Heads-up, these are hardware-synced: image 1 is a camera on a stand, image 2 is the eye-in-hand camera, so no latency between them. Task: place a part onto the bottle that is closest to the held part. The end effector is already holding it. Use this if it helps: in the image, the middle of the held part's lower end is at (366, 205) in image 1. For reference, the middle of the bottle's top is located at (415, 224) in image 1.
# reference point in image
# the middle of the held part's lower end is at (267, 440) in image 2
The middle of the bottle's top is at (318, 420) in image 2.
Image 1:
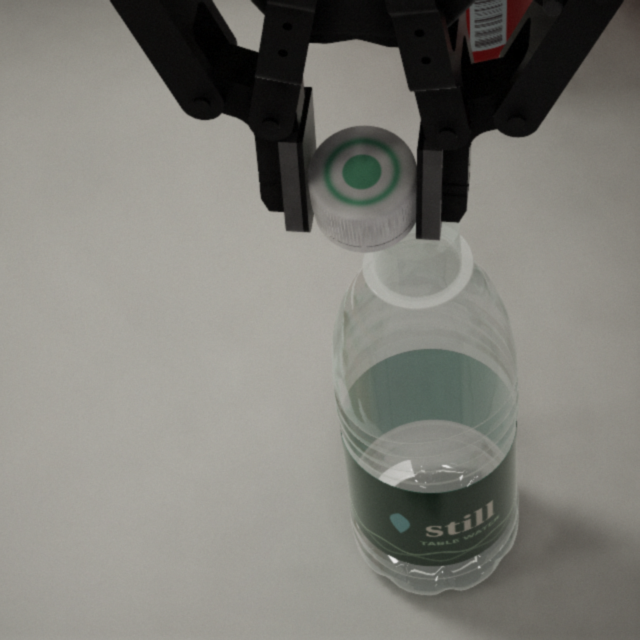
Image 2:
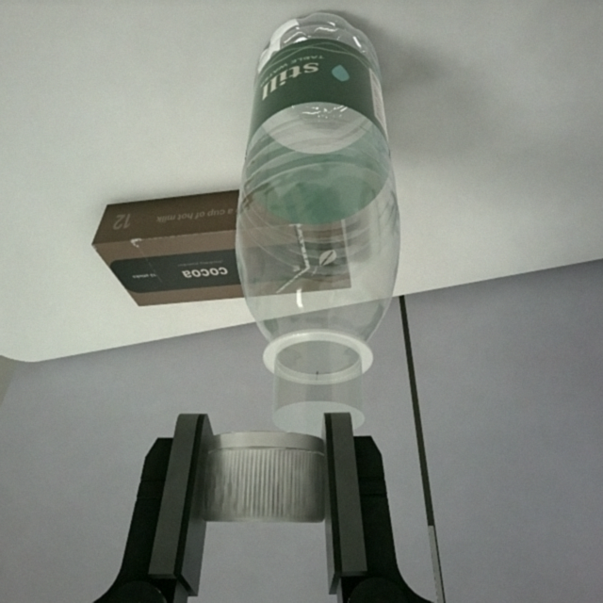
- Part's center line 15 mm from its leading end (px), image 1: (363, 179)
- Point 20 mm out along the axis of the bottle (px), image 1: (412, 180)
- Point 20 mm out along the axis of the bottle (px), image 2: (318, 497)
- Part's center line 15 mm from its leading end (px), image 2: (264, 502)
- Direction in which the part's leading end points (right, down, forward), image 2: [0.01, -0.91, 0.42]
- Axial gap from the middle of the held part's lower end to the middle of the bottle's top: 6.3 mm
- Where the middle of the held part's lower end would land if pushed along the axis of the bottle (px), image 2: (268, 417)
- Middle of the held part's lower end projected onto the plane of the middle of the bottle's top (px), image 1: (368, 219)
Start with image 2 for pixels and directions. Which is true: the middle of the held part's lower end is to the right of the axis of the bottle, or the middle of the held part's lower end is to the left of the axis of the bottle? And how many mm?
Left, 13.5 mm
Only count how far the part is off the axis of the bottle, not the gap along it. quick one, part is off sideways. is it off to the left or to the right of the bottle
to the left
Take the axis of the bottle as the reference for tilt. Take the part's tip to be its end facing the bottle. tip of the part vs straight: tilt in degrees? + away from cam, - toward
-10°
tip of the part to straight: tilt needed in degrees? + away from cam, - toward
+10°
